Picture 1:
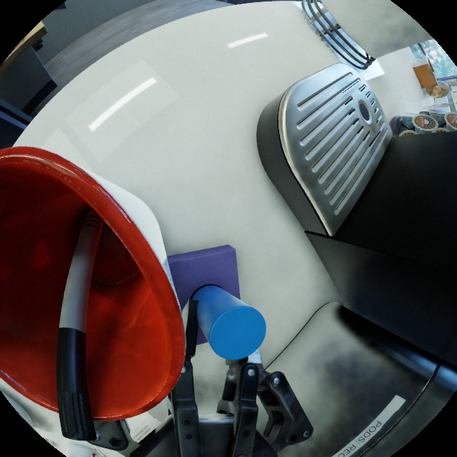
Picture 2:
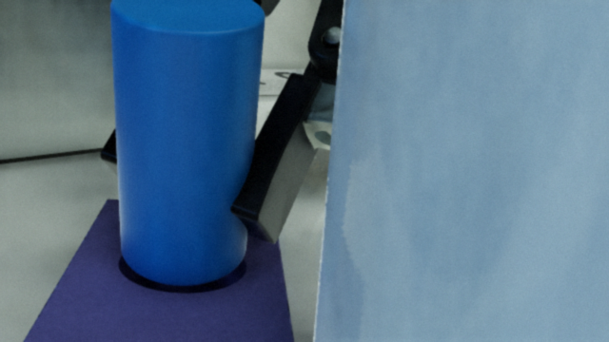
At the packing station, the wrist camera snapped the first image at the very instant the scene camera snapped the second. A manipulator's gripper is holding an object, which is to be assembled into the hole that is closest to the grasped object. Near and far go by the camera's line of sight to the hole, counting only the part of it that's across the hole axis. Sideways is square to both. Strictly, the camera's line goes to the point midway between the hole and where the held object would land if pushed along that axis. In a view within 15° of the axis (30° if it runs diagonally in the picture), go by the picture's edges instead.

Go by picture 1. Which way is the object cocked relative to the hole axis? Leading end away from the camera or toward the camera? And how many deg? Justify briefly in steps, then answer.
If it were straight, the object would be seen about 34° from end-on
It's seen about 20° from end-on
Its tail end leans 34 - 20 = 14° toward the camera, so its leading end points away from the camera
Answer: Away, 14°
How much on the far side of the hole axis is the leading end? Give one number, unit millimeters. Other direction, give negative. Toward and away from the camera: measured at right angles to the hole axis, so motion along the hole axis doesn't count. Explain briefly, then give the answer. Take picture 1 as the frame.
Picture 1: leading end at (210, 304), hole at (208, 301)
Picture 2: leading end at (184, 246), hole at (183, 263)
Let g be the gap along the axis, d the offset away from picture 1's camera, and s the offset to the right in picture 1
s ≈ 0.1 mm
In picture 1 it looks 2.3 mm out along the axis: 0.54 g + 0.84 d = 2.3
In picture 2 it looks 4.1 mm out along the axis: 0.91 g + 0.42 d - 0.09 s = 4.1
Solving: g = 4.6 mm, d = -0.2 mm
Answer: -0.2
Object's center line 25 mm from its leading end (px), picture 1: (219, 314)
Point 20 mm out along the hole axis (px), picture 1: (216, 315)
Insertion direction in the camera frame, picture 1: [-0.34, -0.15, 0.93]
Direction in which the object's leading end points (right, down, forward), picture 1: [-0.31, 0.11, 0.94]
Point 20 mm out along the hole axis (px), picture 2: (188, 185)
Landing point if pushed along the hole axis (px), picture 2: (183, 264)
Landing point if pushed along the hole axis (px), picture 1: (208, 301)
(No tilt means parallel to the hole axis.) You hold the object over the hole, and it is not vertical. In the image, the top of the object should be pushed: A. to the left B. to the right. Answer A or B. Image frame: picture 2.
B
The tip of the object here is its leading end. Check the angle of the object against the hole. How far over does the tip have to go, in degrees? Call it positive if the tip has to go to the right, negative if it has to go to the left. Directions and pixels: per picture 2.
-2°
